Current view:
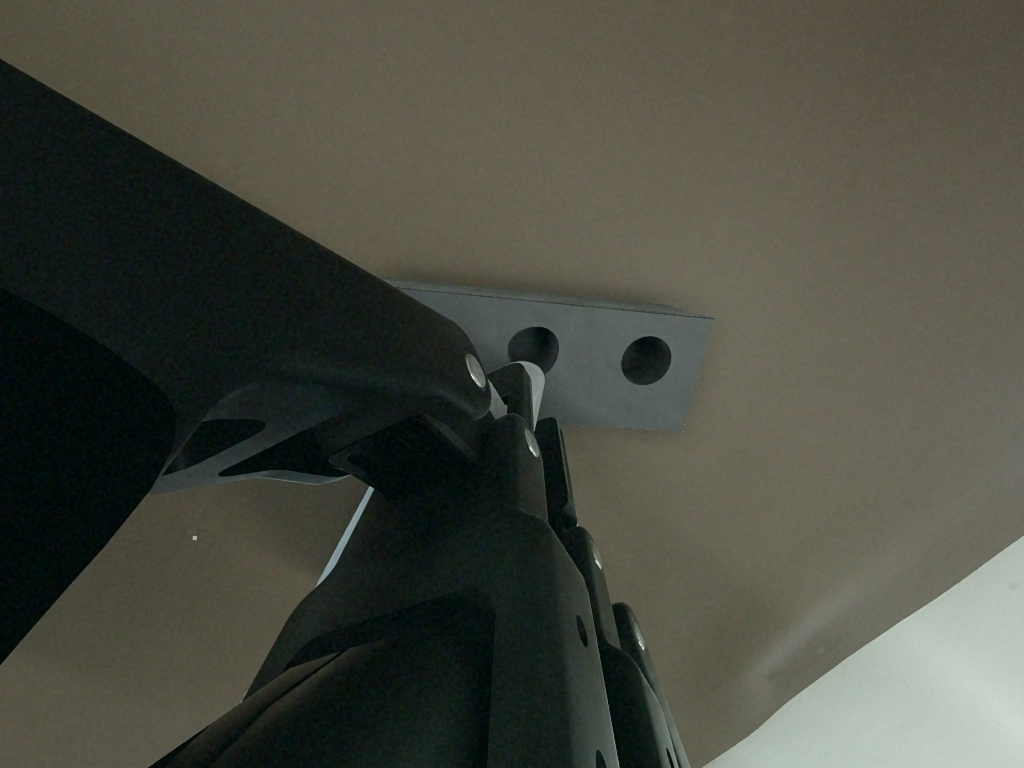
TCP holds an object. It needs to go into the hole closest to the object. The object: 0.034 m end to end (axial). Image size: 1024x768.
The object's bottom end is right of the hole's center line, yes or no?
No
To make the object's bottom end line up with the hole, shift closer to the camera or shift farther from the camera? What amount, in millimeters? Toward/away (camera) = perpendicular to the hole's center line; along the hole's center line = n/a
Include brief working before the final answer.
Leading end at (521, 381), hole at (533, 351)
Gap along the axis ≈ 3.4 mm
Pushed straight in, it lands at (521, 378)
Its miss has a component of 20.8 px farther from the camera
Scale that way ≈ 2.77 px/mm
Offset = 20.8 / 2.77 = 7.5 mm
=> 7.5 mm closer
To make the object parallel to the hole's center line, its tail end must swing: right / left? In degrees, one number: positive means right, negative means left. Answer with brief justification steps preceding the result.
Leading end at (521, 381)
10 mm back along its center line: (517, 396)
If it were straight, that would be at (524, 391)
The difference has a component of 8.2 px left
At about 3.17 px/mm, that's 8.2 / 3.17 = 2.6 mm
Its tail end leans asin(2.6 / 10) = 15° that way, so its leading end points right
=> 15
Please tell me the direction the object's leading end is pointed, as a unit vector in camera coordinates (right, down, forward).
[0.16, -0.48, 0.86]
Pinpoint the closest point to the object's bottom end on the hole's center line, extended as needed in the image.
(534, 354)
